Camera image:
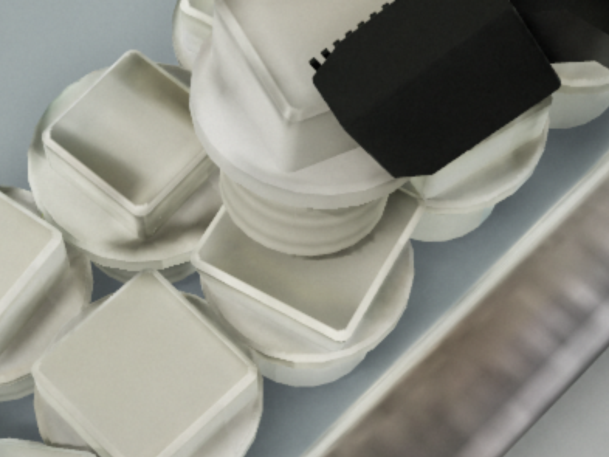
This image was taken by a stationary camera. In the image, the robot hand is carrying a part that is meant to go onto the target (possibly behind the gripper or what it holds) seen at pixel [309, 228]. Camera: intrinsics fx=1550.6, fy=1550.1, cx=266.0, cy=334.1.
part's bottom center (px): (303, 189)
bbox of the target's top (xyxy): [184, 120, 431, 343]
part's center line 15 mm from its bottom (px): (315, 109)
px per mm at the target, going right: 8.6
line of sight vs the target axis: 26°
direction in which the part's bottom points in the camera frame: [-0.07, 0.49, 0.87]
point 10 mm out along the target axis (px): (311, 188)
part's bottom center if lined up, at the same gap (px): (309, 221)
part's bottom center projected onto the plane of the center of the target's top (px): (302, 196)

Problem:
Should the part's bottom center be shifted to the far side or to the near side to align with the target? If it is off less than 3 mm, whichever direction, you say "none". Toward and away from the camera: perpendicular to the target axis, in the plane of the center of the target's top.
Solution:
near side

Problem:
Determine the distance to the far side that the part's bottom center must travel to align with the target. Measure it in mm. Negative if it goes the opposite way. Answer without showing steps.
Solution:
-4.1

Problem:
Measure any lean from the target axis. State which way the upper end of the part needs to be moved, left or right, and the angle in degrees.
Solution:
Left, 4 degrees

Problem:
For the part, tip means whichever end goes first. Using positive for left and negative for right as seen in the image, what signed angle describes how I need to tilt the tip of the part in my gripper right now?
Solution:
-4°

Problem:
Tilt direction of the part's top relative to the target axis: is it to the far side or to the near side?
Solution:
far side
